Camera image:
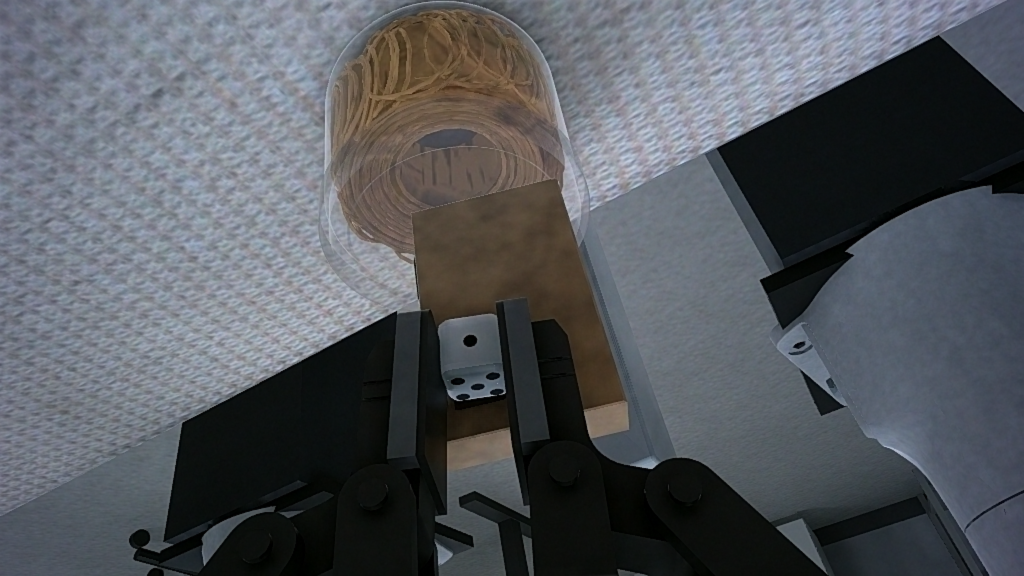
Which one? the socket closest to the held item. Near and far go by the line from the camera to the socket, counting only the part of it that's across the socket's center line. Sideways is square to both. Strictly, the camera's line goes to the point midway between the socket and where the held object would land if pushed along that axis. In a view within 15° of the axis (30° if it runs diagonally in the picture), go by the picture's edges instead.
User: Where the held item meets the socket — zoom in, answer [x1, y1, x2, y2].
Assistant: [420, 300, 570, 450]
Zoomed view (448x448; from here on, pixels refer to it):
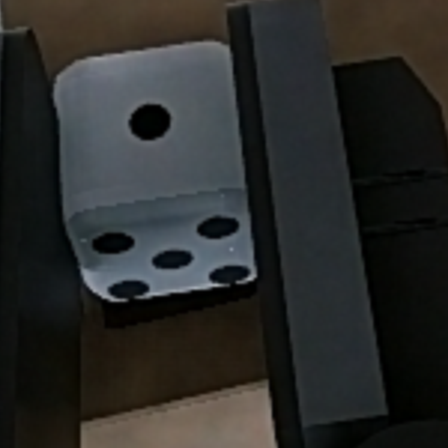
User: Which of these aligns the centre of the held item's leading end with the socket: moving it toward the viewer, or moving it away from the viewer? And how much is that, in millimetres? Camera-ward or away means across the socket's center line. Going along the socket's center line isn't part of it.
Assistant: Away, 3 mm
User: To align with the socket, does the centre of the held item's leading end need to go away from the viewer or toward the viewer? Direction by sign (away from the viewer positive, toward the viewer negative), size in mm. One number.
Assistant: +3
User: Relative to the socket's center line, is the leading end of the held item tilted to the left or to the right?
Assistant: Left
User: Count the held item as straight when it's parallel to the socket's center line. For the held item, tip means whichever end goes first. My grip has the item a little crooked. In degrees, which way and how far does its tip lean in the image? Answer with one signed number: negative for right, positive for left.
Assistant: 3°
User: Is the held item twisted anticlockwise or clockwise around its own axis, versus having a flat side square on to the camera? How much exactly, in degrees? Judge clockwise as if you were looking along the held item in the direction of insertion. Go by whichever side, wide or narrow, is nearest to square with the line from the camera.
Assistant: Clockwise, 9°
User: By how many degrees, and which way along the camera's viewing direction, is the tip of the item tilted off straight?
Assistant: 4° away from the camera
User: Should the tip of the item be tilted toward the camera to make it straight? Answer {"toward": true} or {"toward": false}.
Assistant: {"toward": true}
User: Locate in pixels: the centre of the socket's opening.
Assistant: (168, 231)
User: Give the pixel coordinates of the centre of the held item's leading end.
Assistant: (176, 217)
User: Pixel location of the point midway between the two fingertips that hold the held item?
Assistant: (151, 169)
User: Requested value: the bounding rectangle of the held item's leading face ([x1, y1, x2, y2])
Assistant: [82, 126, 275, 312]
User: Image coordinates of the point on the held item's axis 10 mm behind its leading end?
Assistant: (159, 156)
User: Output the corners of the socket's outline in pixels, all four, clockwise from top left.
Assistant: (67, 174), (245, 132), (276, 291), (86, 336)
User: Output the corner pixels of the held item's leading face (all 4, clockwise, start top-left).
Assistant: (82, 152), (254, 126), (275, 286), (93, 312)
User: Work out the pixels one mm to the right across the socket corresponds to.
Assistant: 11.9
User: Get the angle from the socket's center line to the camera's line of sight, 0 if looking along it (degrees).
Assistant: 33°
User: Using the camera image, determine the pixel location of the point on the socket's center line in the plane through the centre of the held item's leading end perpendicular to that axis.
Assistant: (150, 189)
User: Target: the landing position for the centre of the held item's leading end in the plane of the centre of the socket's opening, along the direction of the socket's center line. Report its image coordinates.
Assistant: (193, 258)
